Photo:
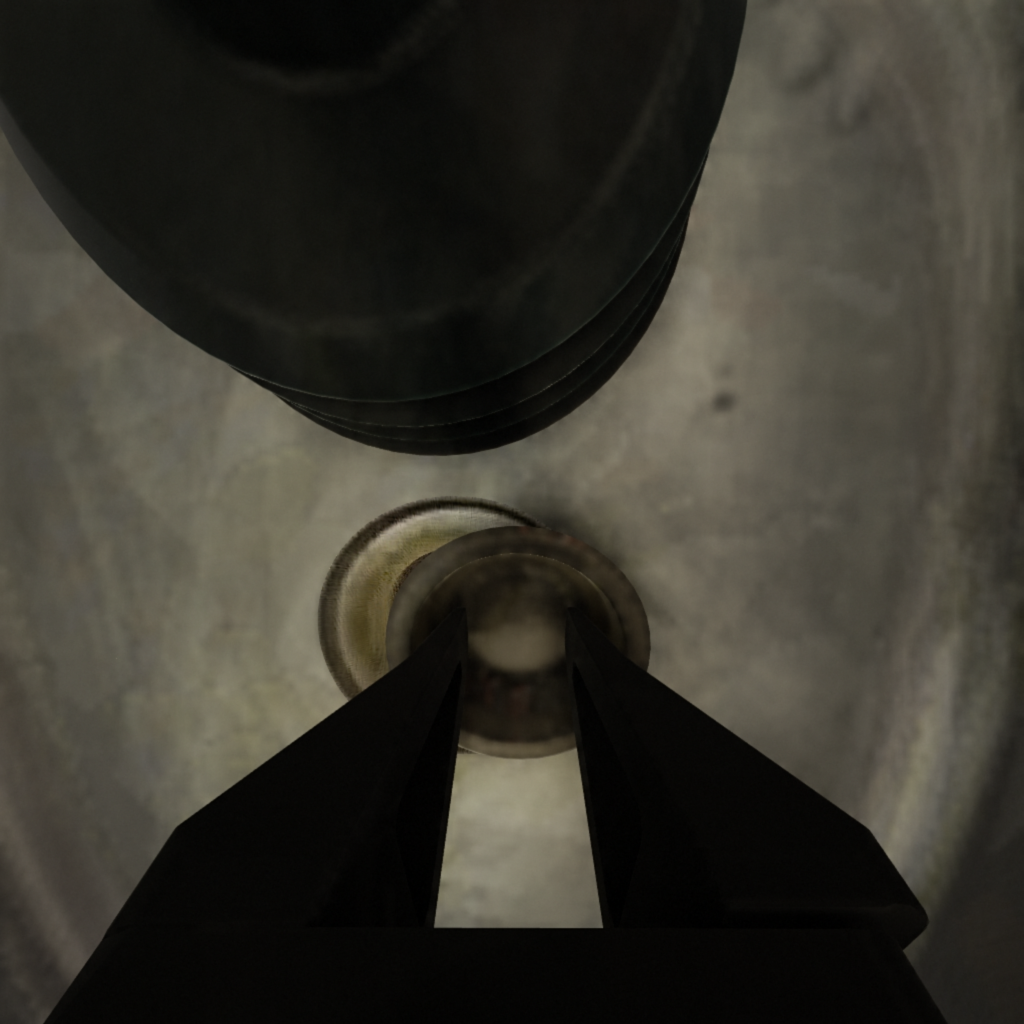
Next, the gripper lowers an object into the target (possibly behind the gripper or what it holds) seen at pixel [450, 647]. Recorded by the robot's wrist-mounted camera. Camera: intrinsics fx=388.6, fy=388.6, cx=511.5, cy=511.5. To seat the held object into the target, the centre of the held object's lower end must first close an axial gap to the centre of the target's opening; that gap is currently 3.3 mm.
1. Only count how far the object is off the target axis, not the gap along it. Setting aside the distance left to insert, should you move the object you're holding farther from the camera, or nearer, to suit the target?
Farther
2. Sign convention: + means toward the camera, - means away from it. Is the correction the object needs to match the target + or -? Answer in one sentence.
The correction is -.
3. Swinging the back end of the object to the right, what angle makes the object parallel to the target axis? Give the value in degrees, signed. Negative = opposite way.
0
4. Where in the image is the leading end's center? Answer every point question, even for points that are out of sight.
(517, 619)
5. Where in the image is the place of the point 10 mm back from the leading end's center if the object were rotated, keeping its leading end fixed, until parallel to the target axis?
(517, 637)
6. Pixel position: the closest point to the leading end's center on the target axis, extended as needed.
(448, 653)
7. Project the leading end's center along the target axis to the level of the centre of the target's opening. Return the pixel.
(517, 614)
